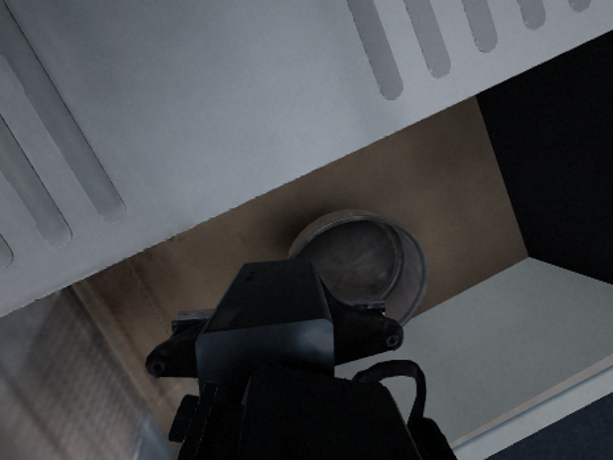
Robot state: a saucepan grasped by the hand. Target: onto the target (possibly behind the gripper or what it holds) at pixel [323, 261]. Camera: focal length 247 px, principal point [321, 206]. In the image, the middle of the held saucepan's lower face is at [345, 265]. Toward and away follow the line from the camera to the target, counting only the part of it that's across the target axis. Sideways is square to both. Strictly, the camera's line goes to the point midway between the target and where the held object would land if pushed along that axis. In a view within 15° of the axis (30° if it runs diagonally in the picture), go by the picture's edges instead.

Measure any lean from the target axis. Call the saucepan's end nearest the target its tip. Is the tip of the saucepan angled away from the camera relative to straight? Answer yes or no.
no
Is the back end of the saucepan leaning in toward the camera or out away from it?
away
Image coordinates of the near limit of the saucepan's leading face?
[324, 215]
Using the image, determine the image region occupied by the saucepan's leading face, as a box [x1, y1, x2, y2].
[287, 209, 400, 313]
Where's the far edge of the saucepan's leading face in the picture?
[364, 307]
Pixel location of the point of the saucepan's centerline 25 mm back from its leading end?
[355, 284]
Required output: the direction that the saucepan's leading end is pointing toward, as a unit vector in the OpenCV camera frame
[-0.17, -0.29, 0.94]
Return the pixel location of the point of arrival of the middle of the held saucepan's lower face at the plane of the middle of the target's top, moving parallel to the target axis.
[342, 259]
